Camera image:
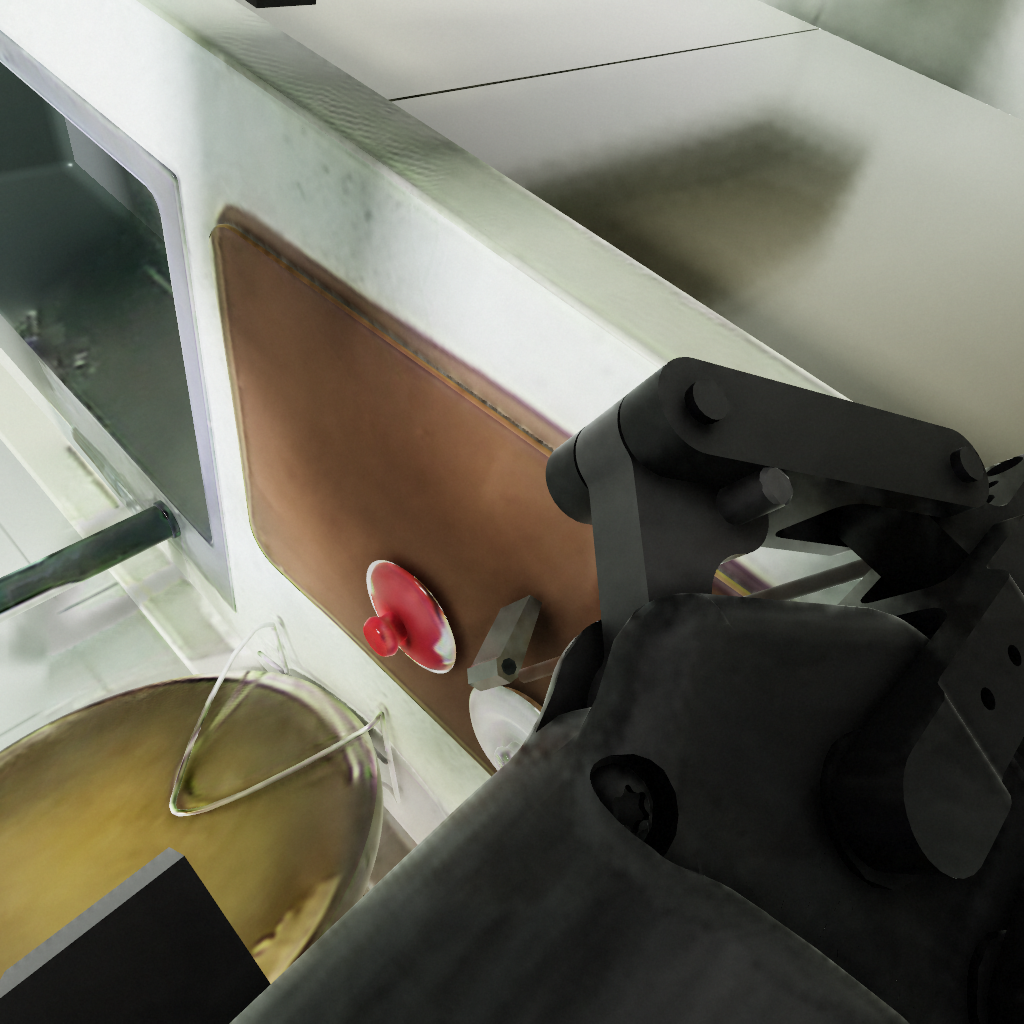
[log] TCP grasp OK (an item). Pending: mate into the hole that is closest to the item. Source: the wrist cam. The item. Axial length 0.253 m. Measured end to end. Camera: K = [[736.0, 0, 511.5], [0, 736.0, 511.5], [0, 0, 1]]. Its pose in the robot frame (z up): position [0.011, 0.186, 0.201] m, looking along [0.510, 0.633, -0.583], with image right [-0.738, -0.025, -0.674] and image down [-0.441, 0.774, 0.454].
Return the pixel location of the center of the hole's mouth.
(509, 666)
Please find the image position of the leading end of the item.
(522, 676)
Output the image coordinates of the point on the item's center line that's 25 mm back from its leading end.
(552, 666)
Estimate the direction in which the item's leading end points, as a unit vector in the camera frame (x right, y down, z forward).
[-0.48, 0.34, 0.81]
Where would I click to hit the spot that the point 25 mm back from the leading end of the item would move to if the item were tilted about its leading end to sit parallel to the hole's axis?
(552, 667)
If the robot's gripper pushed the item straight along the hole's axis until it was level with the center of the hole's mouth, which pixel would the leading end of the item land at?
(503, 681)
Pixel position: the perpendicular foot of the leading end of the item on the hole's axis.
(527, 660)
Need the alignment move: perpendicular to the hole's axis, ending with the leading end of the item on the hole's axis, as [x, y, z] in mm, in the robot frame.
[2.7, -2.2, -6.6]
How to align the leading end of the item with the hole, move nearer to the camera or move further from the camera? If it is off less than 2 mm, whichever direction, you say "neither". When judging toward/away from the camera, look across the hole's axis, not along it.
Further
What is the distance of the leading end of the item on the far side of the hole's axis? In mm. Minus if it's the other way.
-4.9
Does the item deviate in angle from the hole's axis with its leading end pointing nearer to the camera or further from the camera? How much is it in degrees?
0.3 degrees further
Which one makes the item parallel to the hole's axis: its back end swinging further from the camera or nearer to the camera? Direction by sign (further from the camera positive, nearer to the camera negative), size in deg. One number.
0.3
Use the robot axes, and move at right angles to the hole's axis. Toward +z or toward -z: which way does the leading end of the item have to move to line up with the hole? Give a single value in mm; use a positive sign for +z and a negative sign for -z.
-6.6
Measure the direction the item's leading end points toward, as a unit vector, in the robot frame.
[0.62, 0.79, 0.00]
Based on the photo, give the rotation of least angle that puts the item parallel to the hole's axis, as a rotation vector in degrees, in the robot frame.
[0, 0, -1]
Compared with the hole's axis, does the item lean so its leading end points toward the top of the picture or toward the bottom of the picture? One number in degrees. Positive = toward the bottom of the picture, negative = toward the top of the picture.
0.7
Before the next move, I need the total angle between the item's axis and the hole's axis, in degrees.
0.8
